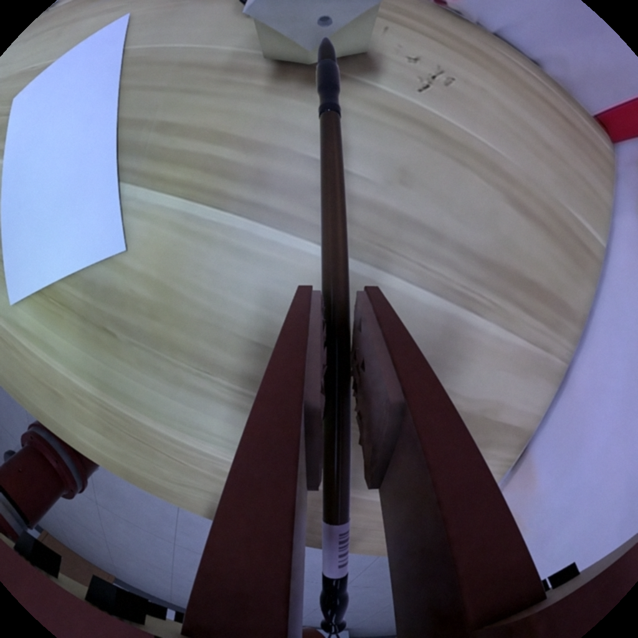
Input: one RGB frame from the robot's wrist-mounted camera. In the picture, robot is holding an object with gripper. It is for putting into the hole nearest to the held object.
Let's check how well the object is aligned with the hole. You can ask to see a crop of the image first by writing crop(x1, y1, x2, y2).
crop(270, 0, 370, 100)
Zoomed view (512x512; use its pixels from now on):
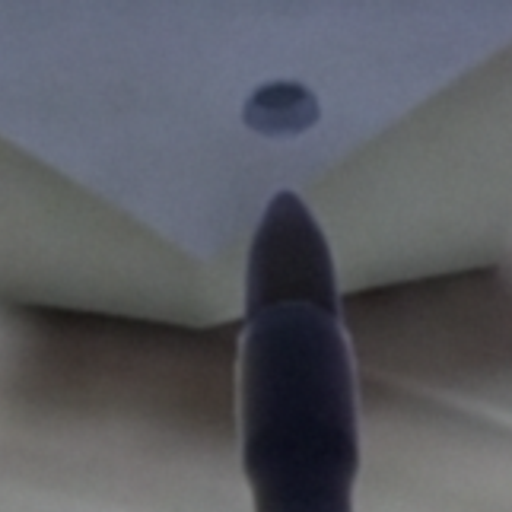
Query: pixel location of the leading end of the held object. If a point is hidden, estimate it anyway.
(285, 189)
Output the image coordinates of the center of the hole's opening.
(280, 109)
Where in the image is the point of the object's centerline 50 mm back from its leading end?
(298, 426)
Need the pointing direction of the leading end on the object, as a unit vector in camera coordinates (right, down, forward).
[-0.01, -0.99, 0.14]
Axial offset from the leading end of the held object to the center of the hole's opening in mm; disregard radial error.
18.2 mm
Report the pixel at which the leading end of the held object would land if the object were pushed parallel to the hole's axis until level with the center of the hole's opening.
(275, 129)
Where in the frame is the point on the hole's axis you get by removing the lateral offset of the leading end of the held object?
(291, 168)
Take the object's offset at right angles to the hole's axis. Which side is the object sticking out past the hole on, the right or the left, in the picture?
left
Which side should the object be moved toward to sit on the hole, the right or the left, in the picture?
right
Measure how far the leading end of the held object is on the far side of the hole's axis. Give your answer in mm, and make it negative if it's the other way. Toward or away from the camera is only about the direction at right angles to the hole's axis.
2.7
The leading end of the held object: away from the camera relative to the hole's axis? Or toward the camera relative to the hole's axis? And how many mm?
Away, 2.7 mm
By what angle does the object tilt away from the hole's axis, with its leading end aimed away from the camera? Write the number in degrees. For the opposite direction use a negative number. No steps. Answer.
1
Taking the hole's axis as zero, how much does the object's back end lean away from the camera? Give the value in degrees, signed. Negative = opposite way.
-1
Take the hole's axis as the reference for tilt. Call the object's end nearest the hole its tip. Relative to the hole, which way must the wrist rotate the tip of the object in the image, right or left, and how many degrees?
Left, 2 degrees
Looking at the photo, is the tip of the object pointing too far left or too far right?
It's pointing too far right.
